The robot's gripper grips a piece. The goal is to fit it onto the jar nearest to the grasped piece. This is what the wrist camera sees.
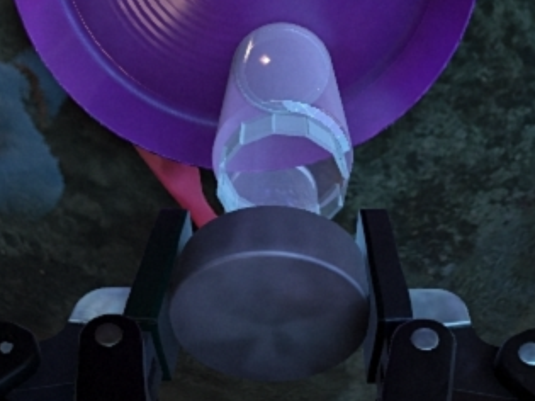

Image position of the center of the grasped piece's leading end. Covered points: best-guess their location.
(271, 277)
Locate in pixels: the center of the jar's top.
(282, 187)
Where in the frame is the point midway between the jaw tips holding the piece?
(273, 238)
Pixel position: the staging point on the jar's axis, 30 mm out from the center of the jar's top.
(281, 258)
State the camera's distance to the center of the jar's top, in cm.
15.3 cm
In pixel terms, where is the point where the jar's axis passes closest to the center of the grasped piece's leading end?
(281, 270)
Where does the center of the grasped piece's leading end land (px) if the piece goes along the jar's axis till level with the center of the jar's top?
(274, 195)
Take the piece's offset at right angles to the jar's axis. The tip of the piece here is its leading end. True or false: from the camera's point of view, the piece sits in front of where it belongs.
False
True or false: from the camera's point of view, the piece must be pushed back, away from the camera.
False
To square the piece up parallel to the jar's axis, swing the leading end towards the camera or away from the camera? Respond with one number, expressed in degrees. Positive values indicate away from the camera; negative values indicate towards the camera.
1
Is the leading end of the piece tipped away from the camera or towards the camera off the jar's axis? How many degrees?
1° towards
